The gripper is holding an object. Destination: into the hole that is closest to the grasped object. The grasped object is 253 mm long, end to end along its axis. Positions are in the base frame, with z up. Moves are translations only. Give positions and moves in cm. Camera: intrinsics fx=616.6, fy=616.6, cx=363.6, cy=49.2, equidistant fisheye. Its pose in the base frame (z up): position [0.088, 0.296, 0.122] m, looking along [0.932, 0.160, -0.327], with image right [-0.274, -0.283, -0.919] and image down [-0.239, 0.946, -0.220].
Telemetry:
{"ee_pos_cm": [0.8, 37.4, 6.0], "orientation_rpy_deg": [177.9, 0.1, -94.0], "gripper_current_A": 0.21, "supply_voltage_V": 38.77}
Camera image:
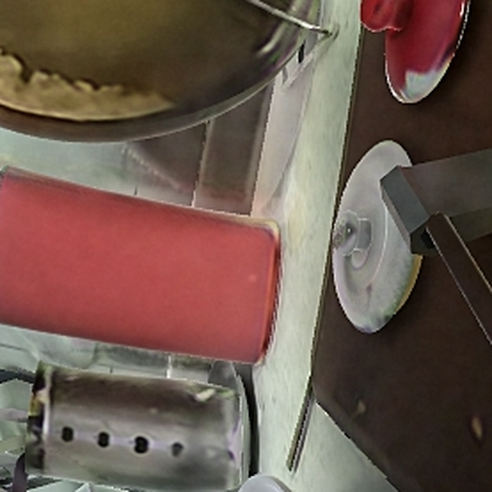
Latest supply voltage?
38.77 V
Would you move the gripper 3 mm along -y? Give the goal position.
[0.8, 37.1, 6.0]
